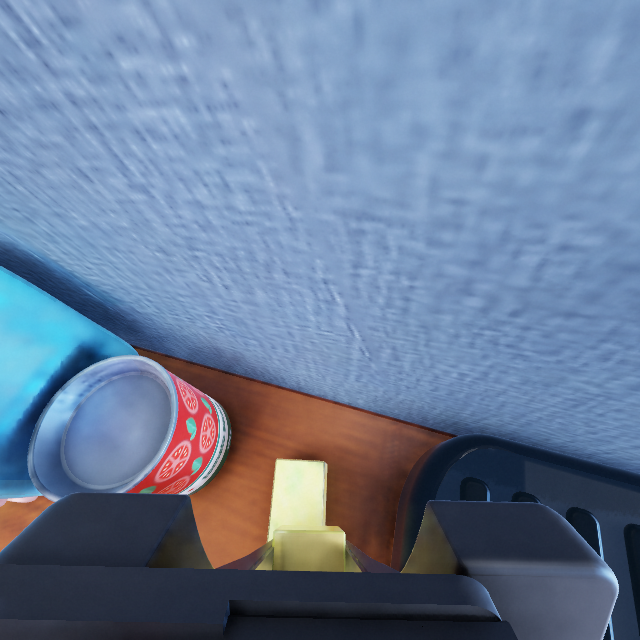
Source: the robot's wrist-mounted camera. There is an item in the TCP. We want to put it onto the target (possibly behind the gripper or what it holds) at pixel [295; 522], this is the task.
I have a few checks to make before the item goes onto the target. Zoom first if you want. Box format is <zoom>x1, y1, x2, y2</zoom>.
<zoom>140, 350, 430, 640</zoom>
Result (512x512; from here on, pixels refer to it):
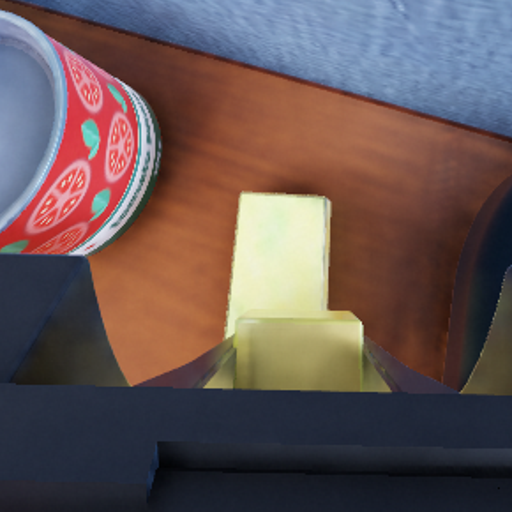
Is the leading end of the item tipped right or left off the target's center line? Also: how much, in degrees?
5 deg left
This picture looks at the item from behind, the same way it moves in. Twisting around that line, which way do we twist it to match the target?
Clockwise.
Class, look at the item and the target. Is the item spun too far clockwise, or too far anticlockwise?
anticlockwise
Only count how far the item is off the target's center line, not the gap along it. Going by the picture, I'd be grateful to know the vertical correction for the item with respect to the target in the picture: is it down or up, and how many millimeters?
Up, 15 mm
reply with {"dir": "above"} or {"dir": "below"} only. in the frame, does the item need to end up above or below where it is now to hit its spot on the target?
{"dir": "above"}
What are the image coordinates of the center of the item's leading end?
(298, 381)
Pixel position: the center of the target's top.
(274, 304)
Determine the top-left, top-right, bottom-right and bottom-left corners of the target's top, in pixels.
(239, 190), (327, 195), (318, 443), (212, 433)
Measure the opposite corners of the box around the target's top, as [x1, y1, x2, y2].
[212, 190, 327, 443]
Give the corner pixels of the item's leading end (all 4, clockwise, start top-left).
(247, 308), (352, 308), (356, 462), (238, 463)
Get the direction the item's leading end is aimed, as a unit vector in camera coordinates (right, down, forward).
[-0.02, 0.52, 0.85]
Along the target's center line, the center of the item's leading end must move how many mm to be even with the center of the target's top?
Unclear when looking along the axis: roughly 3 to 23 mm. A side view would settle it.
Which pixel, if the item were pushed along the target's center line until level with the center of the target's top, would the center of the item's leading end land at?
(304, 366)
